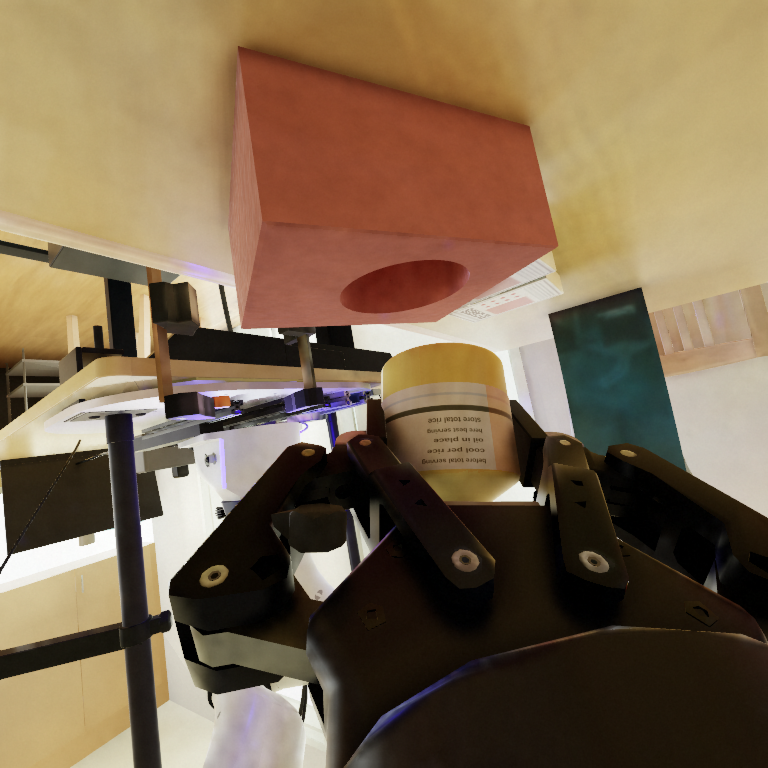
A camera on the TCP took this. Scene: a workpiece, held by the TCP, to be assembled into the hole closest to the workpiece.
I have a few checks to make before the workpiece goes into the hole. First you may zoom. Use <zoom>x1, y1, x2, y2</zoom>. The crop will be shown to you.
<zoom>170, 130, 580, 540</zoom>
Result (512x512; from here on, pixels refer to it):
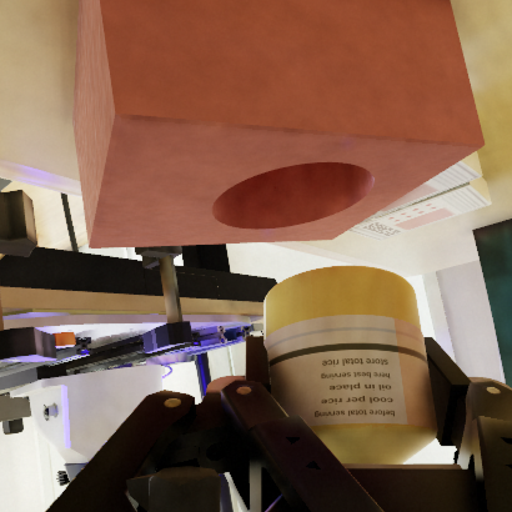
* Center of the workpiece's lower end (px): (337, 296)
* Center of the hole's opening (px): (292, 200)
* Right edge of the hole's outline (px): (374, 182)
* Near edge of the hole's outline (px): (283, 166)
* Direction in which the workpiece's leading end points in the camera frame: [-0.01, -0.92, 0.39]
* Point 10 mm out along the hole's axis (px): (297, 227)
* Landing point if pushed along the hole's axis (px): (319, 205)
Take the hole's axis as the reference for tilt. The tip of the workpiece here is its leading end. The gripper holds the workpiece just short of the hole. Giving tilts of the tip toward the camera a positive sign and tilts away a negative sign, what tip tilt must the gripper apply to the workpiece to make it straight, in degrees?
+17°
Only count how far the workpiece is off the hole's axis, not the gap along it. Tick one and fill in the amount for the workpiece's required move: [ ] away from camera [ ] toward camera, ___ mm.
Toward camera, 10.9 mm
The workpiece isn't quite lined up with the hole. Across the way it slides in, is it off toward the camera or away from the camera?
away
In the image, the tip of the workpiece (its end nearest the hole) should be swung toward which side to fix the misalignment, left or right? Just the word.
left
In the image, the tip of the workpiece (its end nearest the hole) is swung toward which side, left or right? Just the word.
right
